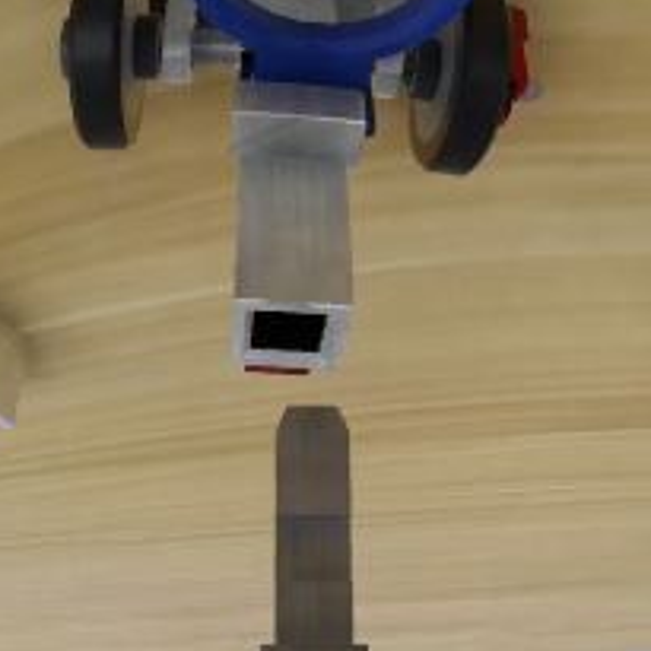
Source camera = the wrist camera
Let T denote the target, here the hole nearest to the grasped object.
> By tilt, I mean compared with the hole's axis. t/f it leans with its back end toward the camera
false

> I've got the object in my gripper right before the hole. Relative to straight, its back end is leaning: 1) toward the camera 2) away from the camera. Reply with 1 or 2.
2

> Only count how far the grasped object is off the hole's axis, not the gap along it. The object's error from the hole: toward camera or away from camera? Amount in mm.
Away from camera, 3.2 mm.

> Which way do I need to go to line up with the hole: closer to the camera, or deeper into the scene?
Closer to the camera.

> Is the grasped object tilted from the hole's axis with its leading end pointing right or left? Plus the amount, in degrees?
0°

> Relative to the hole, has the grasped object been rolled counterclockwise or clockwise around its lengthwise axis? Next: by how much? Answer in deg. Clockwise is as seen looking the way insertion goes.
counterclockwise, 7°

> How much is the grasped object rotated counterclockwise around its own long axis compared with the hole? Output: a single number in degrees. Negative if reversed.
7

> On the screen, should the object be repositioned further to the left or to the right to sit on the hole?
It should be repositioned further to the left.

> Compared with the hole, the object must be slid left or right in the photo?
Left
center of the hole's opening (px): [287, 337]
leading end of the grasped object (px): [311, 414]
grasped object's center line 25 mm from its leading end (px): [312, 606]
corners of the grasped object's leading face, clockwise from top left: [282, 402], [341, 402], [338, 426], [283, 426]
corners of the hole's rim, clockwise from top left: [250, 312], [332, 317], [321, 361], [246, 356]
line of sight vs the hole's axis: 55°
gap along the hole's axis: 0.98 cm
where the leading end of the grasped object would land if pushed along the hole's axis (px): [310, 351]
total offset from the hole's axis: 0.44 cm
